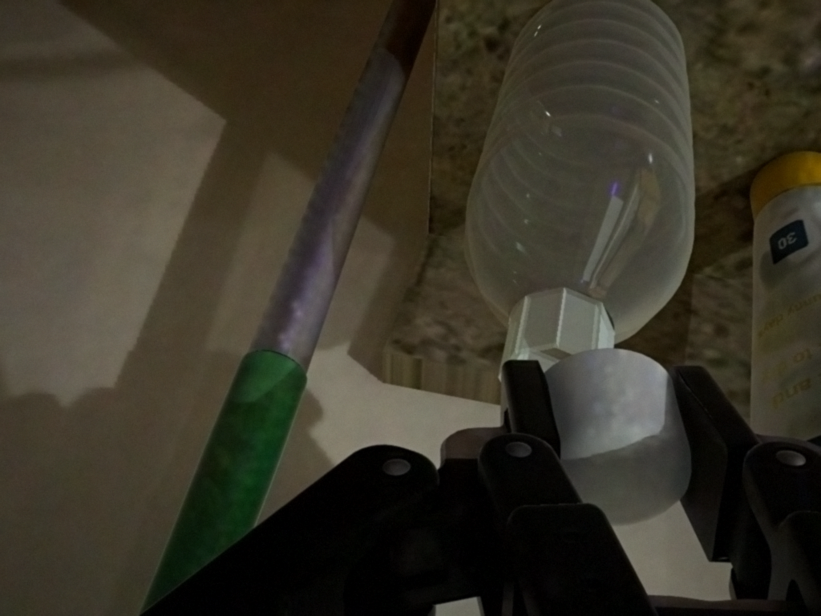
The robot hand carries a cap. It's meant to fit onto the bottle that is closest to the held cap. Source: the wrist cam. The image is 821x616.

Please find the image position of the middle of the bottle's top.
[553, 383]
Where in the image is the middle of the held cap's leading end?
[601, 400]
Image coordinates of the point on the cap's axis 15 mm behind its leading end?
[612, 457]
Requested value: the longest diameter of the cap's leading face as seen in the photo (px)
145
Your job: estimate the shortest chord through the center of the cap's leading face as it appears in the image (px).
101
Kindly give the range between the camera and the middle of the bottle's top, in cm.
17.8 cm
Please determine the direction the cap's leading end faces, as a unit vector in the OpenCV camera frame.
[0.05, -0.62, 0.78]
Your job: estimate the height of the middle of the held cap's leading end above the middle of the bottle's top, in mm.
5.2
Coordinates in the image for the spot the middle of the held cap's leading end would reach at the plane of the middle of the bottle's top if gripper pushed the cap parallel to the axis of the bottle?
[603, 382]
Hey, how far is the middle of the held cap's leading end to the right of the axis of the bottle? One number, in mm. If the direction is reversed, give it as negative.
+10.1
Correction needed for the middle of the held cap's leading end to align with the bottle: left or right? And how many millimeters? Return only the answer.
10.1 mm left
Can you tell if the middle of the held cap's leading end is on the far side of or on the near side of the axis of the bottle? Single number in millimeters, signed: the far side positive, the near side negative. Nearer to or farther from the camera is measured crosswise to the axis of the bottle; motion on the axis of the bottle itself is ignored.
-2.2
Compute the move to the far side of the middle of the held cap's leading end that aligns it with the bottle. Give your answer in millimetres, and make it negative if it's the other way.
+2.2
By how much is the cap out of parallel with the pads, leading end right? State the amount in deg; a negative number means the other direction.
0
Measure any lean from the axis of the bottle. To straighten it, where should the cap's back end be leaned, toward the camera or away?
It should be leaned away from the camera.
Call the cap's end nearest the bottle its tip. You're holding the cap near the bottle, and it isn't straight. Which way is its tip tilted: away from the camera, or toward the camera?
away
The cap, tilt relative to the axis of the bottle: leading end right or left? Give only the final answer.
left
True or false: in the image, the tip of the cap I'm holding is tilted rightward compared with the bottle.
False
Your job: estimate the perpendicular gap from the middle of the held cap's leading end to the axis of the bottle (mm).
10.3
